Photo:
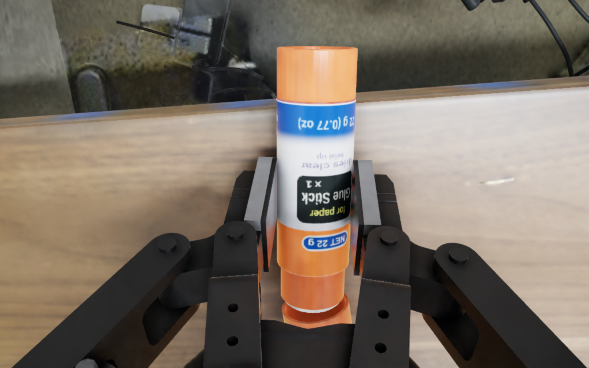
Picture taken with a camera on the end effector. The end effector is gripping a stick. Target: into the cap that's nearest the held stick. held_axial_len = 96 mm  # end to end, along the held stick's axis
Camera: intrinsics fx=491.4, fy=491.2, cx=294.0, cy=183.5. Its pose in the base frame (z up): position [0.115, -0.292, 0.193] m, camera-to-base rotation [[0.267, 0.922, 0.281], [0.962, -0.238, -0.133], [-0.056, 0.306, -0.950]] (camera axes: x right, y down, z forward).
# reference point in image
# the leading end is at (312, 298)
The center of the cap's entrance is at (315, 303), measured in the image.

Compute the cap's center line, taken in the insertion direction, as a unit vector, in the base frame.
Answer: [0.99, -0.11, 0.00]
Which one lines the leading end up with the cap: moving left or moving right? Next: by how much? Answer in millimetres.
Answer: Right, 0.8 mm
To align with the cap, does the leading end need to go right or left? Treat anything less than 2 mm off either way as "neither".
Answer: neither
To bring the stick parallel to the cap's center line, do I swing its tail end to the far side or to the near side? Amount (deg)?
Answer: Far side, 1°
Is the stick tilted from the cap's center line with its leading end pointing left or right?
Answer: Left
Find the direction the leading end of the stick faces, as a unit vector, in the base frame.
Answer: [0.96, -0.27, 0.00]
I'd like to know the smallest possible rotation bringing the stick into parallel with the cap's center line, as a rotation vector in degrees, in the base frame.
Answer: [0, 0, 10]
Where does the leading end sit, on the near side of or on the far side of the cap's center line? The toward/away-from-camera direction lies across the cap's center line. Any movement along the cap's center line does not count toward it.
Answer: Near side
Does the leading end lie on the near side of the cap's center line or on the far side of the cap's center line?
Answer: Near side
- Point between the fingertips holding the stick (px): (314, 189)
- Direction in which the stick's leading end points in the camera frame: [-0.01, 0.95, 0.30]
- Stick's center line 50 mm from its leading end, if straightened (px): (291, 178)
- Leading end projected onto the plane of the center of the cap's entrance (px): (313, 309)
